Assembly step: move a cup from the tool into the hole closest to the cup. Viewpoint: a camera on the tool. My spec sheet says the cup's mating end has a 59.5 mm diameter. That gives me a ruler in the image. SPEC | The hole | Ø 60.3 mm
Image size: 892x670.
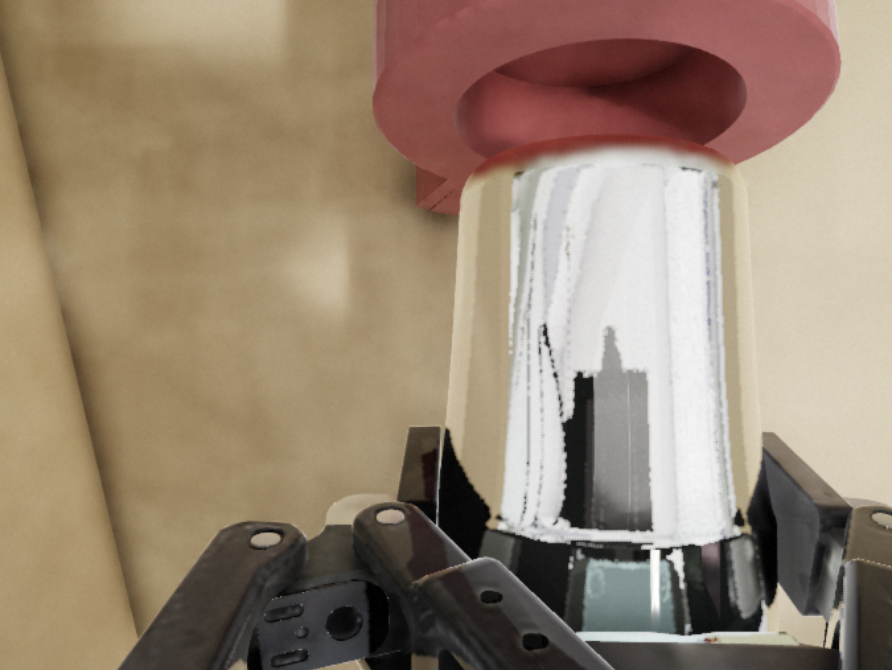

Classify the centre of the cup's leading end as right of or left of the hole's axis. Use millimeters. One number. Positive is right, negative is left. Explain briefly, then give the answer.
Leading end at (599, 173), hole at (595, 119)
Gap along the axis ≈ 11.8 mm
Pushed straight in, it lands at (597, 120)
Its miss has a component of 1.3 px right
Scale that way ≈ 4.79 px/mm
Offset = 1.3 / 4.79 = 0.3 mm
So: 0.3
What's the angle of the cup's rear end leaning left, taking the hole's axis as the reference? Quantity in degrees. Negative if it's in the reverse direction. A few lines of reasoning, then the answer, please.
Leading end at (599, 173)
50 mm back along its center line: (598, 412)
If it were straight, that would be at (609, 412)
The difference has a component of 11.1 px left
At about 5.02 px/mm, that's 11.1 / 5.02 = 2.2 mm
Its rear end leans asin(2.2 / 50) = 3° that way, so its leading end points right
So: 3
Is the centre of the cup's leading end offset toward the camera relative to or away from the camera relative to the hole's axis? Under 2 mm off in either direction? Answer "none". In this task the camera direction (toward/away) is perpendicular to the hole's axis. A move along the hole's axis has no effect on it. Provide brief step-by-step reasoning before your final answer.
Leading end at (599, 173), hole at (595, 119)
Gap along the axis ≈ 11.8 mm
Pushed straight in, it lands at (597, 120)
Its miss has a component of 0.9 px away from the camera
Scale that way ≈ 2.12 px/mm
Offset = 0.9 / 2.12 = 0.4 mm
So: none
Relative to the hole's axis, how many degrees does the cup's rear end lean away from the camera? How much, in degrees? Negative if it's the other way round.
6
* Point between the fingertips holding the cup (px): (581, 455)
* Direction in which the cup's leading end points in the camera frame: [0.01, -1.00, 0.06]
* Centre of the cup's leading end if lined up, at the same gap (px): (598, 172)
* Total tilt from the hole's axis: 6 deg
